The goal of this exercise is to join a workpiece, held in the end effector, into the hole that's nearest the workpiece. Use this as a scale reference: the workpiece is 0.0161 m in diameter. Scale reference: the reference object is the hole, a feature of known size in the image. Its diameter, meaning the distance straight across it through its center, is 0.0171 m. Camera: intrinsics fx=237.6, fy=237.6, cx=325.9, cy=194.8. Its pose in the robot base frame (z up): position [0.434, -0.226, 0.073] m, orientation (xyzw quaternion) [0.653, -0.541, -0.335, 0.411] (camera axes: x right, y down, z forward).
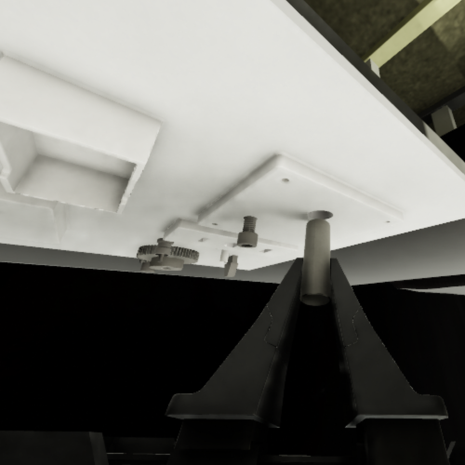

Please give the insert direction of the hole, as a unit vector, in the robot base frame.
[0.00, 0.00, -1.00]
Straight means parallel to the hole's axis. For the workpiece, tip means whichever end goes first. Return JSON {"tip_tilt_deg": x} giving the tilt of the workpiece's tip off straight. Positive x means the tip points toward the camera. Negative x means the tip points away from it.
{"tip_tilt_deg": -19}
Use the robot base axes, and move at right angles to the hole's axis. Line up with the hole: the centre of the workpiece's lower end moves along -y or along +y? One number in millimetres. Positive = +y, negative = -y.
-1.0
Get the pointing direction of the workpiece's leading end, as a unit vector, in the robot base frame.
[-0.32, -0.08, -0.94]
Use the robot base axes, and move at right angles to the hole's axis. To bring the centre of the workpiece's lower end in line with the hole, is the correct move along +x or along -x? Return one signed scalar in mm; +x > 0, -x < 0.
1.8
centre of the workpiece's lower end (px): (318, 225)
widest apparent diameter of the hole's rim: 25 px
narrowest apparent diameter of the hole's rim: 9 px
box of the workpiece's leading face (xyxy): [306, 218, 330, 232]
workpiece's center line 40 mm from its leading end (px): (315, 283)
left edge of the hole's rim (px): (307, 215)
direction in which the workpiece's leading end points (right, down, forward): [0.01, -0.70, 0.71]
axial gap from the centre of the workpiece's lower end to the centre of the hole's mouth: 6.9 mm
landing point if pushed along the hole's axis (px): (318, 216)
